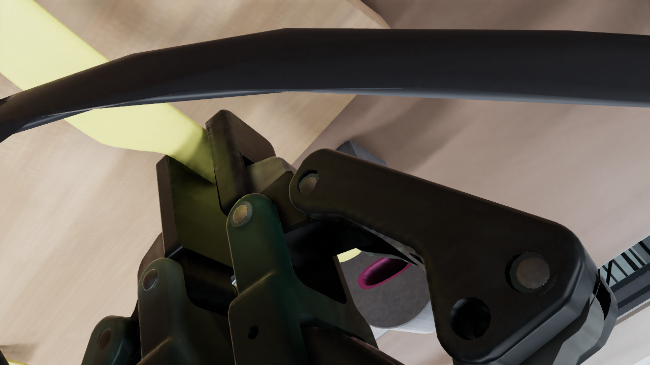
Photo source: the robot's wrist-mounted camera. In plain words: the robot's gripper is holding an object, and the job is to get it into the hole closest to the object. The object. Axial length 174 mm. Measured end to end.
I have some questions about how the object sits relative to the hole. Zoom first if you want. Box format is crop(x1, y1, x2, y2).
crop(300, 200, 430, 330)
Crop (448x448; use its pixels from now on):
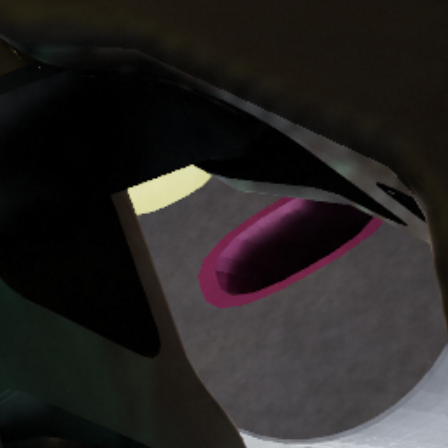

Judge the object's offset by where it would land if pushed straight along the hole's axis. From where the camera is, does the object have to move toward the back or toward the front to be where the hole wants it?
front

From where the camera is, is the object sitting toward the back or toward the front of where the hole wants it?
back

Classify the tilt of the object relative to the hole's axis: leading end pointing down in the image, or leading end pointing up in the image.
down
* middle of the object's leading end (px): (179, 190)
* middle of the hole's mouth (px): (295, 235)
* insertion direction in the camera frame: [0.61, 0.28, 0.74]
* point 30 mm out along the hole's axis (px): (160, 196)
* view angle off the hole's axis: 32°
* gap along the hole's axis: 22.2 mm
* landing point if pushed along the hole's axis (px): (276, 219)
